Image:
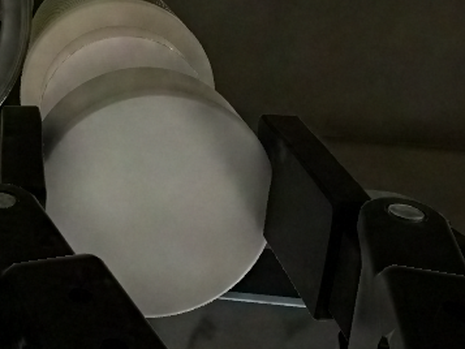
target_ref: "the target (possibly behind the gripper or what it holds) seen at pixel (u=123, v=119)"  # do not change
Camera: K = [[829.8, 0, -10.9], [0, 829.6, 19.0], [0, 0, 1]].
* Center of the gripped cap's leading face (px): [139, 175]
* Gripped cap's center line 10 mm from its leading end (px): [147, 196]
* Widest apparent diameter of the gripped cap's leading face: 229 px
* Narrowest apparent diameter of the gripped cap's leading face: 209 px
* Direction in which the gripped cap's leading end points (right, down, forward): [0.01, -0.22, 0.97]
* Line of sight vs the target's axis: 17°
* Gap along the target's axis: 29.4 mm
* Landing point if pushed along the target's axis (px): [126, 133]

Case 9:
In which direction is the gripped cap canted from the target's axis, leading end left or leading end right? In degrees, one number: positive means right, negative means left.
-2

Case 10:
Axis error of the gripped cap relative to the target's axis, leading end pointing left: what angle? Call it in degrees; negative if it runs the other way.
2

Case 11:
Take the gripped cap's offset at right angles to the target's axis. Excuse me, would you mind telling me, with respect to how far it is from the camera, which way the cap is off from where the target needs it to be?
Too far from the camera

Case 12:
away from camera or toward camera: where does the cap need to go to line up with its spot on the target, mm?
toward camera, 3.6 mm

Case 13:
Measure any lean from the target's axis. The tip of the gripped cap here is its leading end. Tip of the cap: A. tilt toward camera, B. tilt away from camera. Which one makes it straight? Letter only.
B
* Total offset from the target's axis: 3.6 mm
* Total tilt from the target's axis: 5°
